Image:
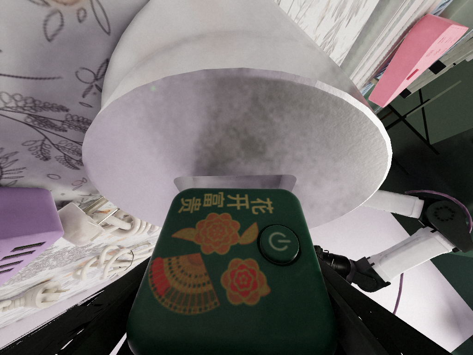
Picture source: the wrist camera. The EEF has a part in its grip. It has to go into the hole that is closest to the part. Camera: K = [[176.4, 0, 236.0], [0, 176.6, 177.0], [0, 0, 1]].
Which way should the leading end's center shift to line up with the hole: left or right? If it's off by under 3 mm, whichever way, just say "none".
none
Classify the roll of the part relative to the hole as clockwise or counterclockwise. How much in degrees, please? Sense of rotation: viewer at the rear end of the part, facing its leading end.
Clockwise, 1 deg
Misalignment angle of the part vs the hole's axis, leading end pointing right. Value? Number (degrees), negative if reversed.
1
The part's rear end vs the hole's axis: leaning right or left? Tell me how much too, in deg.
Left, 1 deg
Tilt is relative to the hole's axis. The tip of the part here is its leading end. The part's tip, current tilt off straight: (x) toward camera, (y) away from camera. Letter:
y
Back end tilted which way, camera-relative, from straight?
Toward the camera.
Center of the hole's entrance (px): (236, 204)
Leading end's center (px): (237, 218)
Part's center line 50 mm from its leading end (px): (233, 335)
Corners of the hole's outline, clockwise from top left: (170, 176), (299, 174), (278, 221), (198, 222)
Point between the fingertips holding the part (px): (236, 254)
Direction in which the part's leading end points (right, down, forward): [0.03, -0.68, 0.73]
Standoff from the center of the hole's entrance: 8.7 mm
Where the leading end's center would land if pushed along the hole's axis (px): (237, 205)
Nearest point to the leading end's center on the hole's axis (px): (236, 218)
